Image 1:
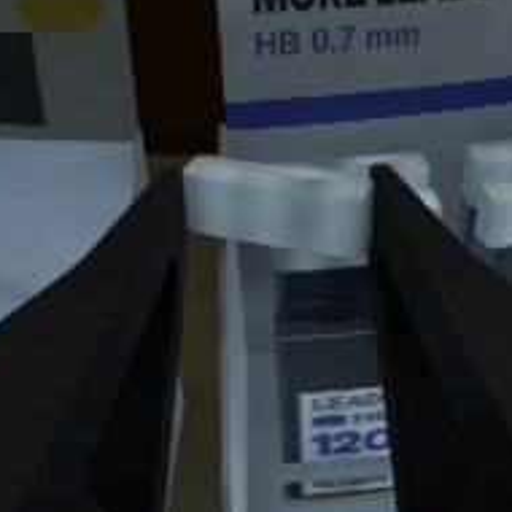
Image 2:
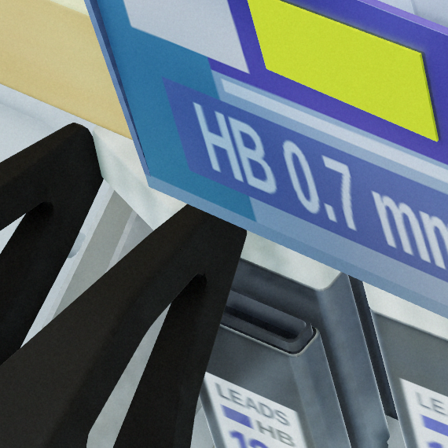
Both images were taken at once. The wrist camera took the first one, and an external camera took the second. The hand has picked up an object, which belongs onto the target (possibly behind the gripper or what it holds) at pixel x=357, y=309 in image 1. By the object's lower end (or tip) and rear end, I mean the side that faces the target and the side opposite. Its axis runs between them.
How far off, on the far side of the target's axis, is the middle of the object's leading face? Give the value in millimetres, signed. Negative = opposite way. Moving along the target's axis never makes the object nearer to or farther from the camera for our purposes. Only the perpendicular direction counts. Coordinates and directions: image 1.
-1
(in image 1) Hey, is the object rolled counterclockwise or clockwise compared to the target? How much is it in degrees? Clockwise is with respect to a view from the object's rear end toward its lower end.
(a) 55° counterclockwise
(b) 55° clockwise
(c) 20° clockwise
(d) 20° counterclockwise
c
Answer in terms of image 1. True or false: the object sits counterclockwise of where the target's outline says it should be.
False.
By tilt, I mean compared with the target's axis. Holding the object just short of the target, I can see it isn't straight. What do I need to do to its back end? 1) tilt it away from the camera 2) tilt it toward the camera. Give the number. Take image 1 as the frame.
2
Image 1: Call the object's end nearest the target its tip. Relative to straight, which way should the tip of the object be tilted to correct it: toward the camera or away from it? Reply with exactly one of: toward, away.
away
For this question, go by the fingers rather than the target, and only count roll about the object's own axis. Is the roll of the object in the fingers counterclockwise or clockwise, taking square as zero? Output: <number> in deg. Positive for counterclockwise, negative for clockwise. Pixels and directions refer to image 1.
-19
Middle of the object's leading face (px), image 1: (276, 234)
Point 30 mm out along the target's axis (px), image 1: (362, 180)
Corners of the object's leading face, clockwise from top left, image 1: (201, 209), (373, 234), (363, 261), (181, 230)
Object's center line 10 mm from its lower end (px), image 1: (275, 185)
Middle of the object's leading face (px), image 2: (159, 208)
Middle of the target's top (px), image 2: (240, 306)
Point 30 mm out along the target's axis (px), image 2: (207, 194)
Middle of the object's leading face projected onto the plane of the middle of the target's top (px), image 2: (181, 279)
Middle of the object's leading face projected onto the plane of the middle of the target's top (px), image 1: (279, 313)
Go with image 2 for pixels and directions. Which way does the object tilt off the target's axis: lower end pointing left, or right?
Left
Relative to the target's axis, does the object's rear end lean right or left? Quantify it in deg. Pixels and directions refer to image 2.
Right, 4°
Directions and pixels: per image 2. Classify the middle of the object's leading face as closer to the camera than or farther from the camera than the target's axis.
Farther
